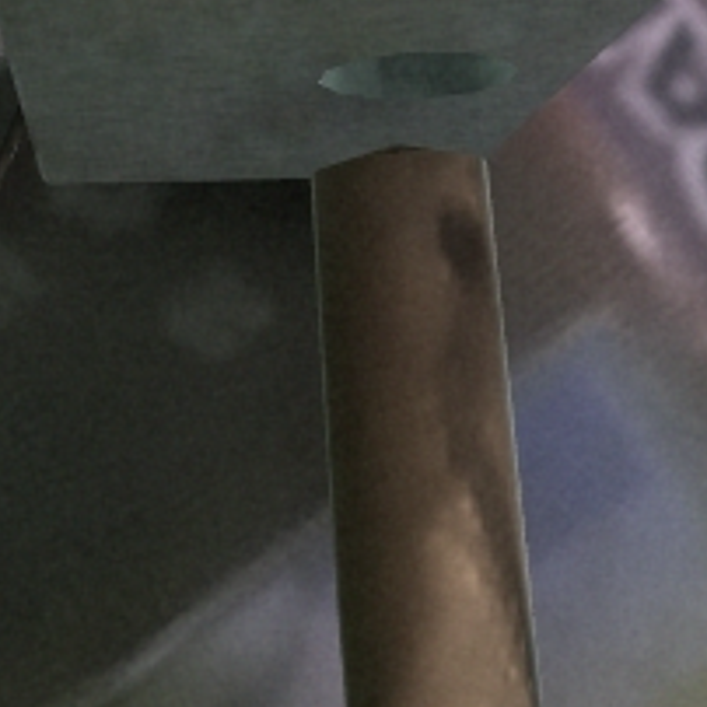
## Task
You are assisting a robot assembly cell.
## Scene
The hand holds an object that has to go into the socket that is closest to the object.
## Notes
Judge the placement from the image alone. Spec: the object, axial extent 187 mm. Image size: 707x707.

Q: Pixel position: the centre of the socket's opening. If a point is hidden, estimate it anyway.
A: (419, 76)
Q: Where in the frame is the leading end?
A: (401, 143)
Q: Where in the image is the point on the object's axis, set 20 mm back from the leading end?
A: (416, 399)
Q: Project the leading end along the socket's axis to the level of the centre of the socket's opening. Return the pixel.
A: (398, 84)
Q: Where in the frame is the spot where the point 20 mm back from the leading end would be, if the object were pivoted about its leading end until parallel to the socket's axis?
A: (413, 399)
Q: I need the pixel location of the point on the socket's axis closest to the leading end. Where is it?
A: (422, 136)
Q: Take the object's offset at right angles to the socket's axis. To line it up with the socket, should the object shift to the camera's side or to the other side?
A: the camera's side
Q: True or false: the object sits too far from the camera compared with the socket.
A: True
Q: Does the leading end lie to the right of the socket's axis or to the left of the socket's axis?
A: left
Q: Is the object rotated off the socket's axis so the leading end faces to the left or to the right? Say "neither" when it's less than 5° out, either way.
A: neither
